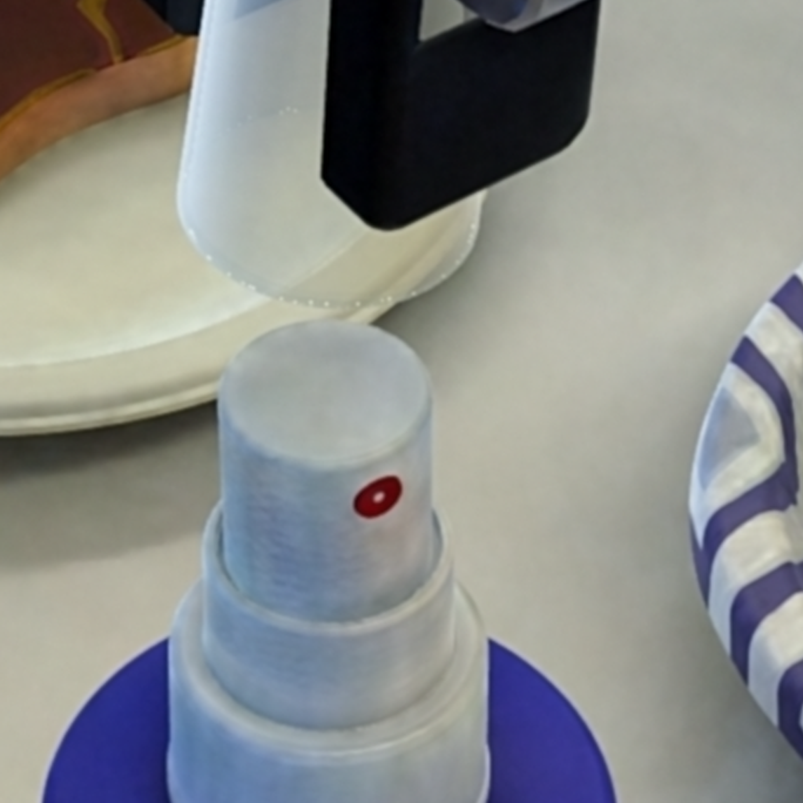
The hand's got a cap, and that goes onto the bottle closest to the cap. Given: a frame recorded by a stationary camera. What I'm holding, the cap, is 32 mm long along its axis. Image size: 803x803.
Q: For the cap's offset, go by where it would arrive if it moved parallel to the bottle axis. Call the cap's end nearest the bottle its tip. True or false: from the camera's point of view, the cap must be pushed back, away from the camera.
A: False
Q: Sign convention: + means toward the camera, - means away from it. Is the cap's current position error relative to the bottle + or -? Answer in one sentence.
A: The error is -.
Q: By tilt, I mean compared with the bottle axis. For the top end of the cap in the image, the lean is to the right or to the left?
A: right
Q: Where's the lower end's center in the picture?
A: (328, 206)
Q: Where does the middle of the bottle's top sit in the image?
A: (325, 388)
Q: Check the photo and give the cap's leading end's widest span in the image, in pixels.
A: 302 px
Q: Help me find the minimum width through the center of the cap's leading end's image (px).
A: 202 px
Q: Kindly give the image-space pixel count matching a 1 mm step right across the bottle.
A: 12.5
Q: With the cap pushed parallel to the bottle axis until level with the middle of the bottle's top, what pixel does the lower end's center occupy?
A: (327, 283)
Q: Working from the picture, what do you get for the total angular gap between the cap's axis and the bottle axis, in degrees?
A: 5°
